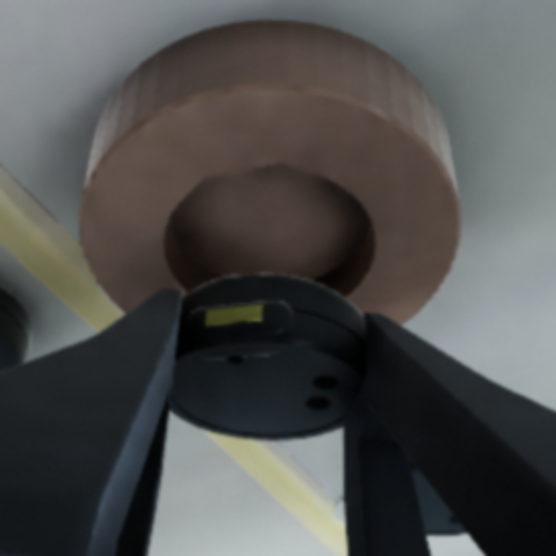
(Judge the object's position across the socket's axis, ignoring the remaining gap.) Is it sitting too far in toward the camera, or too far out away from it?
Too far out away from it
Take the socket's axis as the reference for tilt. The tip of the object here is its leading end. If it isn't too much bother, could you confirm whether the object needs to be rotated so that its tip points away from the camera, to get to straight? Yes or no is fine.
Yes
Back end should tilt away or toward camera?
toward
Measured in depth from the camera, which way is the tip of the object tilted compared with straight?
Toward the camera
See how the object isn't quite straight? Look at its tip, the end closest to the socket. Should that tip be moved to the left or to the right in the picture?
Left
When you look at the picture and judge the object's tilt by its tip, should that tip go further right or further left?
The tip should go further left.
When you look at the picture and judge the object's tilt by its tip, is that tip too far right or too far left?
The tip is too far right.
